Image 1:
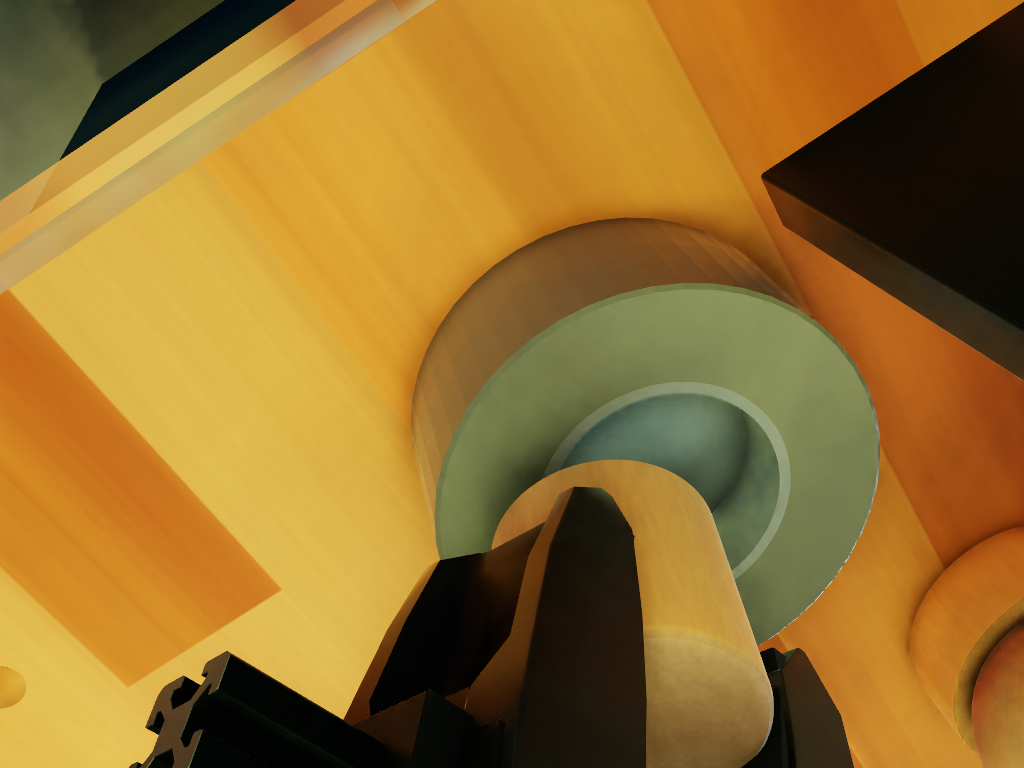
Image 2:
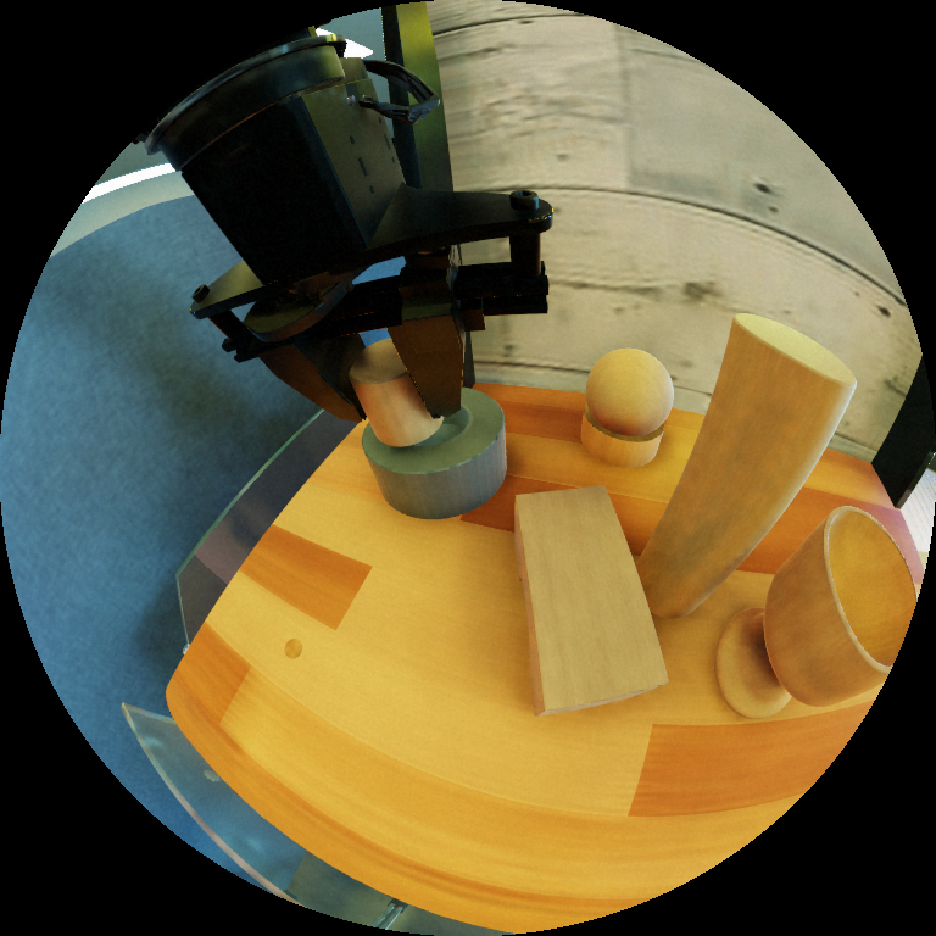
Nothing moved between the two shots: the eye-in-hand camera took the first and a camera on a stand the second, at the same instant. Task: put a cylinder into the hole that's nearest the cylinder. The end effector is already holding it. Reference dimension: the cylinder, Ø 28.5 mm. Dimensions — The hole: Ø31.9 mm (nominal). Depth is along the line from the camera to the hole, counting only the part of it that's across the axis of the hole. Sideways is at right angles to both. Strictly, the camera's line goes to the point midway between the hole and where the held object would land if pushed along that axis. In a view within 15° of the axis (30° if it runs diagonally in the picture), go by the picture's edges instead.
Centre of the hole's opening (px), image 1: [664, 501]
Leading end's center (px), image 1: [604, 551]
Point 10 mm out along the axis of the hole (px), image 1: [688, 542]
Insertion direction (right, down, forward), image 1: [-0.19, -0.42, 0.89]
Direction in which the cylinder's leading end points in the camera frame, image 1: [-0.08, -0.53, 0.84]
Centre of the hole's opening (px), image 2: [431, 421]
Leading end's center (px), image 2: [408, 419]
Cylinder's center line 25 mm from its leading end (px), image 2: [390, 367]
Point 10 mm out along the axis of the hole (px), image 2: [426, 401]
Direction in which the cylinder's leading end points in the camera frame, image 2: [0.13, 0.60, 0.79]
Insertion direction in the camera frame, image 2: [0.11, 0.72, 0.68]
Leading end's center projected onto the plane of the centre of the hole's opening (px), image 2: [412, 434]
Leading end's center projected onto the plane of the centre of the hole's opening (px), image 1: [589, 520]

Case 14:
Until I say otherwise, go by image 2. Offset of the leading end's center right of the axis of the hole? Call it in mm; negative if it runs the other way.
-9

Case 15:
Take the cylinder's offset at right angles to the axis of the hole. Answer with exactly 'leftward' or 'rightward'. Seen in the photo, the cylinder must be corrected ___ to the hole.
rightward

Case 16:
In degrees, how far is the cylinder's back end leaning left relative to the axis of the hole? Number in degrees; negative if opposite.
+3

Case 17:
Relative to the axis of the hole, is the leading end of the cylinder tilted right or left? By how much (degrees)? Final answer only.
Right, 3 degrees

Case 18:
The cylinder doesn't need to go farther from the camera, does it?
Yes, it does.

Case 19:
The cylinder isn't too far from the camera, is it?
No, it isn't.

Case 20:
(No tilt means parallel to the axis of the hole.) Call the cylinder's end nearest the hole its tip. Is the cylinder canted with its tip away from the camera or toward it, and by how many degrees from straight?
Tip away from the camera, 9°

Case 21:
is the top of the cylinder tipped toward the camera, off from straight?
yes
